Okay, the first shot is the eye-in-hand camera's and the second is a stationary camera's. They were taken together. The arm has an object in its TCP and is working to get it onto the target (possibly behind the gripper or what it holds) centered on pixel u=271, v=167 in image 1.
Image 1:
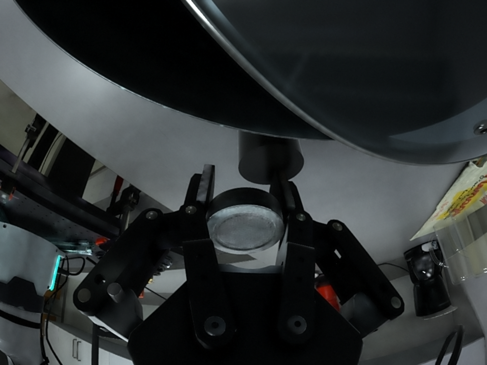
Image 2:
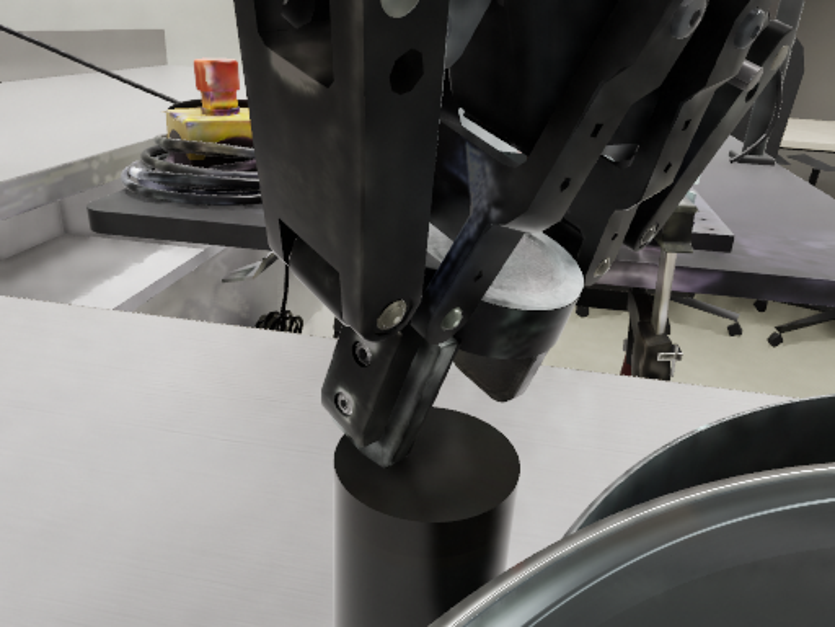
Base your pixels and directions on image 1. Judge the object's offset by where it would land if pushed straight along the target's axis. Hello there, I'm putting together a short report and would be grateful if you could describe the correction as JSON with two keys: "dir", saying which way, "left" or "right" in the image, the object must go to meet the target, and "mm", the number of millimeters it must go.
{"dir": "right", "mm": 18.4}
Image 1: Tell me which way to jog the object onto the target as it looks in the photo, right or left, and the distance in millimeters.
Right, 18.4 millimeters
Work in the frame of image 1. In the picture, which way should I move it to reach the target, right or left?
right
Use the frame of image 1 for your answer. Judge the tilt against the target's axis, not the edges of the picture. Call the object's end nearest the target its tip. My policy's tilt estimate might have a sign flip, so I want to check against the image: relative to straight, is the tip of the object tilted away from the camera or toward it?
The tip is tilted away from the camera.
